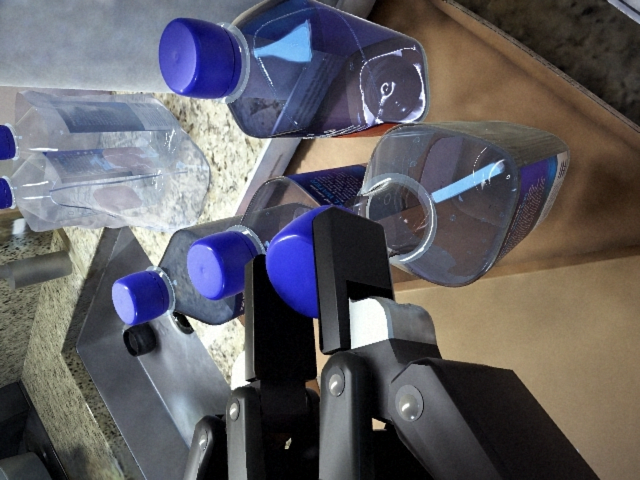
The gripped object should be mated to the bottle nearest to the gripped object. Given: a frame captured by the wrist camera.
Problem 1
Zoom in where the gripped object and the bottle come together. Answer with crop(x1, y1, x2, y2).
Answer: crop(270, 180, 450, 360)
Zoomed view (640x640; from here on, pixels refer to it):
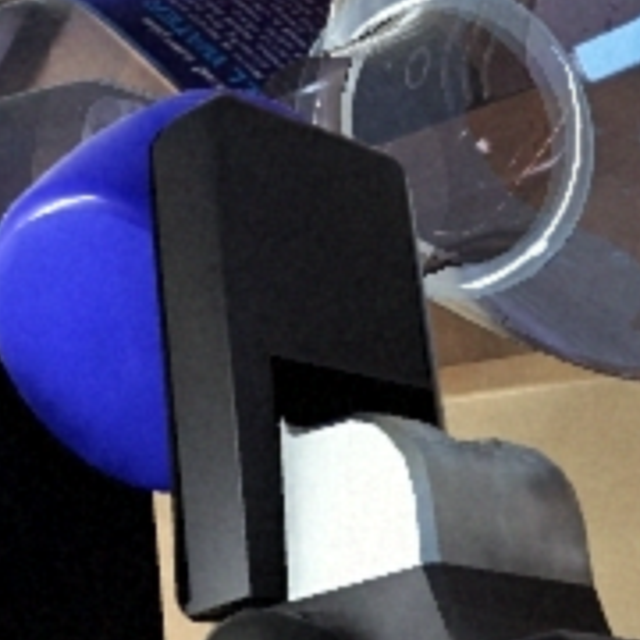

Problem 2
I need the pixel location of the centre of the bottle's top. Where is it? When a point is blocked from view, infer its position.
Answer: (336, 178)

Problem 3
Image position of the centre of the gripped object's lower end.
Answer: (251, 234)

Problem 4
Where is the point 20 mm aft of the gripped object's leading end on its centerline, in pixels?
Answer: (127, 341)

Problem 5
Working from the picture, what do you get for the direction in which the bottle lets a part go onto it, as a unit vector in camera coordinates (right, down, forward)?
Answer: [0.61, -0.22, 0.76]

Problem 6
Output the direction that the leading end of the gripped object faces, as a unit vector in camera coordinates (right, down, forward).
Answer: [0.53, -0.42, 0.74]

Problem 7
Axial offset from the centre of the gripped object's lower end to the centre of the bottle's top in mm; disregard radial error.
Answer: 7.2 mm

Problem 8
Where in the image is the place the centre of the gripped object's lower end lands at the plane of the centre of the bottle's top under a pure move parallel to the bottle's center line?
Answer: (295, 216)

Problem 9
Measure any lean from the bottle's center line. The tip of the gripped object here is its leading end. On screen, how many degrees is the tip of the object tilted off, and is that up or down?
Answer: 12.0°, up

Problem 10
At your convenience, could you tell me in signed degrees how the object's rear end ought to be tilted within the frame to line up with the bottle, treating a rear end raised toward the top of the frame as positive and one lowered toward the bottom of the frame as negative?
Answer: +12.0°

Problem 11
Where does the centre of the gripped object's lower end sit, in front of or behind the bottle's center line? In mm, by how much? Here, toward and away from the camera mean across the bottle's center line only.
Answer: Behind, 6.0 mm

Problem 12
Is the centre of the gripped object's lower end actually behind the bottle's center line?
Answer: Yes

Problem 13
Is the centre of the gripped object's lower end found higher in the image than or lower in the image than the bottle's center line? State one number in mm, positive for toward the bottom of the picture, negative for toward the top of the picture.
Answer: 1.9

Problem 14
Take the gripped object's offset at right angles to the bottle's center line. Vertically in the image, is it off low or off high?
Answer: Low
